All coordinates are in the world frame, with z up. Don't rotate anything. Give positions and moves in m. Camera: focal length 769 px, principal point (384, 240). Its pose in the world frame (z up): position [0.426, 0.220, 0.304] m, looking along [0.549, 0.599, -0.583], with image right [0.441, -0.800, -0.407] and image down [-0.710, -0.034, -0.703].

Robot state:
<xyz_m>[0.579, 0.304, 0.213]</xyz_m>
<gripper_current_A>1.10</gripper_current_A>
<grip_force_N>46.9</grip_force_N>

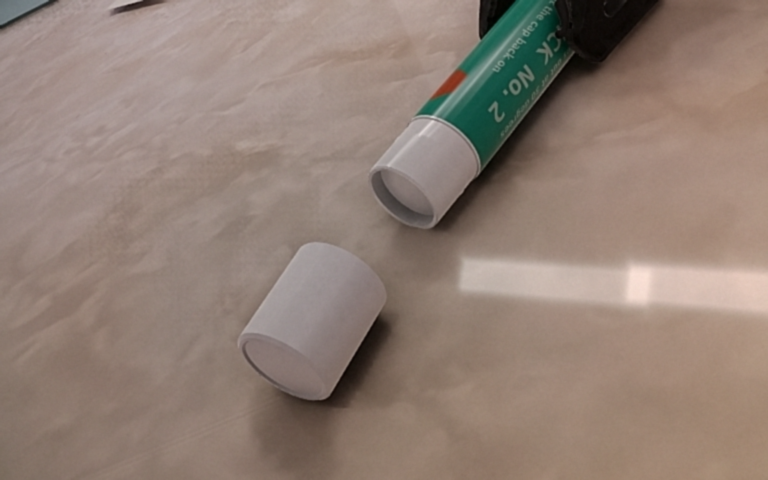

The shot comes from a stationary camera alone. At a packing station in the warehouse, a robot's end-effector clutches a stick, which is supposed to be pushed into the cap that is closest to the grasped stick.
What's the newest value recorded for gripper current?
1.10 A
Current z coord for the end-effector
0.213 m
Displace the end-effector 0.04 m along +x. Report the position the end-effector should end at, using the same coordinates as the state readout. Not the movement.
[0.619, 0.304, 0.213]
